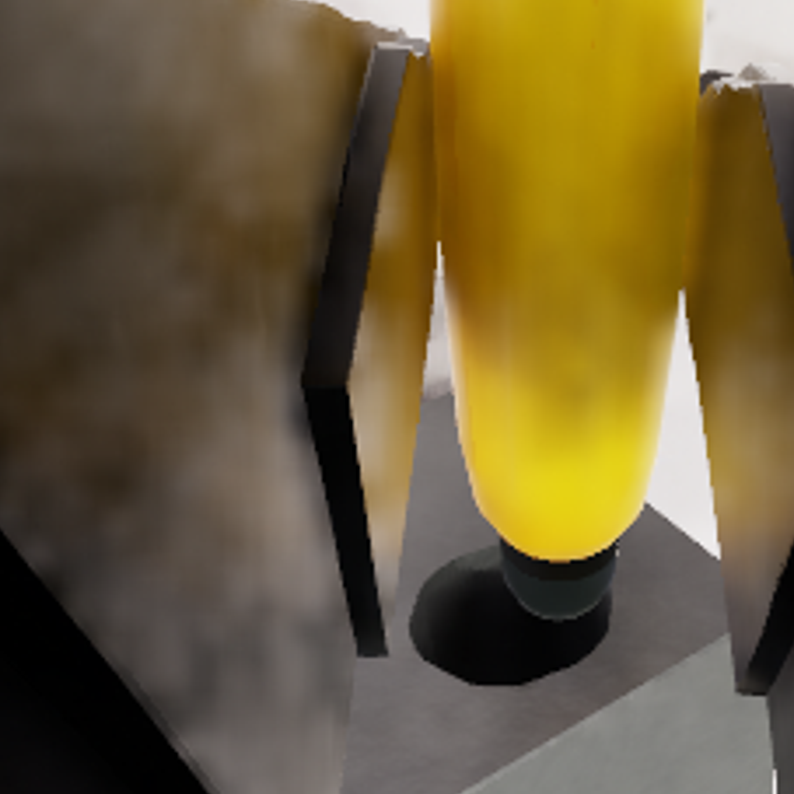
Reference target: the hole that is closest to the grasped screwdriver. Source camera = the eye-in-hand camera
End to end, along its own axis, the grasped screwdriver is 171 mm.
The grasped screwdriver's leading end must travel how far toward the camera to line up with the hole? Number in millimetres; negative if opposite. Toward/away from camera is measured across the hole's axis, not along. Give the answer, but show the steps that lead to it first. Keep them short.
Leading end at (558, 590), hole at (511, 608)
Gap along the axis ≈ 5.7 mm
Pushed straight in, it lands at (562, 627)
Its miss has a component of 26.3 px toward the camera
Scale that way ≈ 6.17 px/mm
Offset = 26.3 / 6.17 = 4.3 mm
=> -4.3
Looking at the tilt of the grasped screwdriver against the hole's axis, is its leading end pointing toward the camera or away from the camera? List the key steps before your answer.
If it were straight, the grasped screwdriver would be seen about 47° from end-on
It's seen about 39° from end-on
Its back end leans 47 - 39 = 8° toward the camera, so its leading end points away from the camera
=> away
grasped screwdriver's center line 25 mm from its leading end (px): (561, 421)
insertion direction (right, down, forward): [0.06, 0.79, 0.61]
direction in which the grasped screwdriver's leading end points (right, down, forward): [-0.04, 0.71, 0.71]
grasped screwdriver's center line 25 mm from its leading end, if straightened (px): (536, 399)
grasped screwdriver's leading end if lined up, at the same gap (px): (505, 571)
